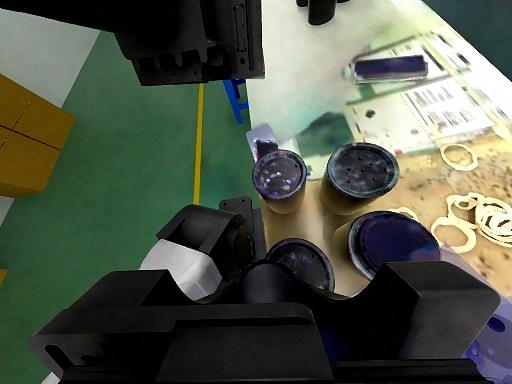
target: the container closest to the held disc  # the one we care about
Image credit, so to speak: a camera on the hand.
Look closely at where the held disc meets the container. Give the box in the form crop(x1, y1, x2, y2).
crop(170, 180, 340, 350)
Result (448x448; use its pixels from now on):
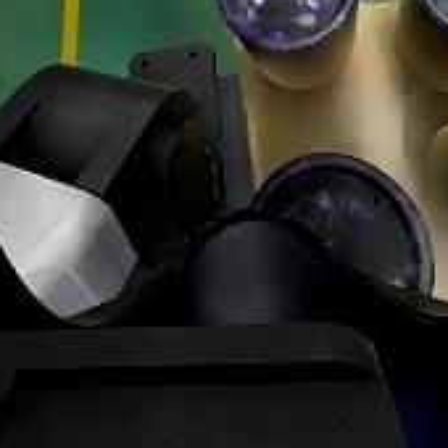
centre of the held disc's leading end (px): (258, 293)
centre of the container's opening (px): (332, 249)
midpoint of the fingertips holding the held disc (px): (253, 276)
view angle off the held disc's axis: 12°
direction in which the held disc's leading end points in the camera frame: [0.04, 0.37, 0.93]
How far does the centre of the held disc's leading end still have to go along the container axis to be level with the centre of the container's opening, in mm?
Unclear when looking along the axis: probably 1 to 20 mm. A look from the side would settle it.
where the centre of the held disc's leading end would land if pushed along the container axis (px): (262, 287)
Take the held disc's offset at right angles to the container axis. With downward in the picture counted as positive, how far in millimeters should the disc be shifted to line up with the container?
-14.2 mm
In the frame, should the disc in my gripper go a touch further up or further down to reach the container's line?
up
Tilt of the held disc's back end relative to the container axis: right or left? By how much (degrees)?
right, 13°
